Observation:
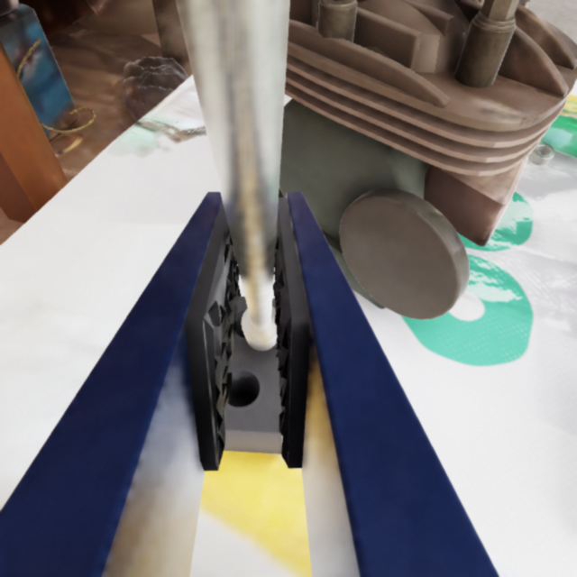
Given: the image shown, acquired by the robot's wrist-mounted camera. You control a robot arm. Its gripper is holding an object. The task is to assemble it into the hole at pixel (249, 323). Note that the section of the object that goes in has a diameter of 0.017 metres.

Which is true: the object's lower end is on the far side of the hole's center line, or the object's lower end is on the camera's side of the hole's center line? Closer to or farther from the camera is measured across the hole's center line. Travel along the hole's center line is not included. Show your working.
Bottom at (262, 334), hole at (249, 323)
Gap along the axis ≈ 6.4 mm
Pushed straight in, it lands at (262, 340)
Its miss has a component of 18.7 px towards the camera
Scale that way ≈ 1.64 px/mm
Offset = 18.7 / 1.64 = 11.4 mm
=> Camera's side
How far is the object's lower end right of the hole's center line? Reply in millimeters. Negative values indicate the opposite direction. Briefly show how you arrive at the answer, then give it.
Bottom at (262, 334), hole at (249, 323)
Gap along the axis ≈ 6.4 mm
Pushed straight in, it lands at (262, 340)
Its miss has a component of 11.5 px right
Scale that way ≈ 1.9 px/mm
Offset = 11.5 / 1.9 = 6.1 mm
=> 6.1
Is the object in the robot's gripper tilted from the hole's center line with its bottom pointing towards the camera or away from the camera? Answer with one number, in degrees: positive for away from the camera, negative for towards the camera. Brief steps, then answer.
Bottom at (262, 334)
50 mm back along its center line: (259, 316)
If it were straight, that would be at (257, 272)
The difference has a component of 38.6 px towards the camera
At about 2.06 px/mm, that's 38.6 / 2.06 = 18.7 mm
Its top leans asin(18.7 / 50) = 22° that way, so its bottom points away from the camera
=> 22
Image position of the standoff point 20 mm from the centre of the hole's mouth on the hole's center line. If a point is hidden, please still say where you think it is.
(246, 302)
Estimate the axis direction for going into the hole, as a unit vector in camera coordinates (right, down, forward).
[-0.01, 0.59, 0.80]
